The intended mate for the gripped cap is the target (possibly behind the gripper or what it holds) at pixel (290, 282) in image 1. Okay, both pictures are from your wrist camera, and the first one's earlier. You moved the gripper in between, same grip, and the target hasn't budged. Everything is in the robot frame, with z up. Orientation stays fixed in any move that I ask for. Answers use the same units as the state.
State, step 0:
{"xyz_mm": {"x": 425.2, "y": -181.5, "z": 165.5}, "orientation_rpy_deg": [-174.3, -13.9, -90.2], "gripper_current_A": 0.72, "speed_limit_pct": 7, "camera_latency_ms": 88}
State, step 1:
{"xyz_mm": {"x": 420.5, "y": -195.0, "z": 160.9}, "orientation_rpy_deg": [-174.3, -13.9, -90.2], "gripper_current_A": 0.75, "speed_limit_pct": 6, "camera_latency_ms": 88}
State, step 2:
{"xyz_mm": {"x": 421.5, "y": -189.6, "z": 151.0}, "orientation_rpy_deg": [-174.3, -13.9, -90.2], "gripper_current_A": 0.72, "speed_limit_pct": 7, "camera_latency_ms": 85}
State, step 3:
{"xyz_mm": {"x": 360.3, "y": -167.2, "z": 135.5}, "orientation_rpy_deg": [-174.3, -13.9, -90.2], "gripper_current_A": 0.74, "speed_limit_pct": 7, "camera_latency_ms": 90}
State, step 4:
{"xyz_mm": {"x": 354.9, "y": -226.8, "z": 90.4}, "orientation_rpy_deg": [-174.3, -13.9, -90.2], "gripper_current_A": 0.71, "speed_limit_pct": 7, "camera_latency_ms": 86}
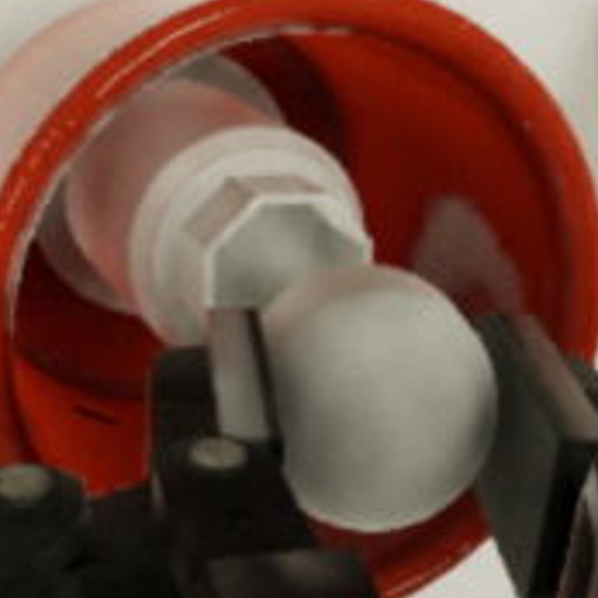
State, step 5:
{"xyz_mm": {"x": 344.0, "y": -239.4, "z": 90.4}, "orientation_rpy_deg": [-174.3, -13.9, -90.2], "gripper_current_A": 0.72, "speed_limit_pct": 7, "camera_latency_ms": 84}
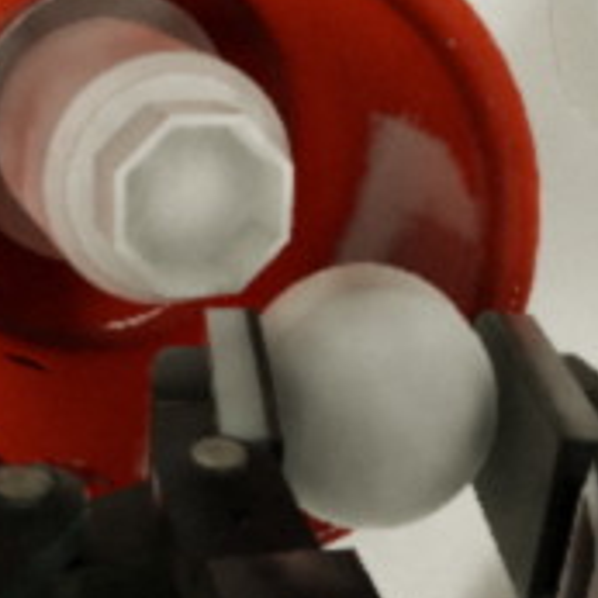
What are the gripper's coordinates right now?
{"x": 344.0, "y": -239.4, "z": 90.4}
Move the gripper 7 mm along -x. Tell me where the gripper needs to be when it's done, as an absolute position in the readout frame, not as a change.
{"x": 337.0, "y": -239.4, "z": 90.4}
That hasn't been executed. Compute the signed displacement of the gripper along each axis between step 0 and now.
{"x": -81.2, "y": -57.9, "z": -75.1}
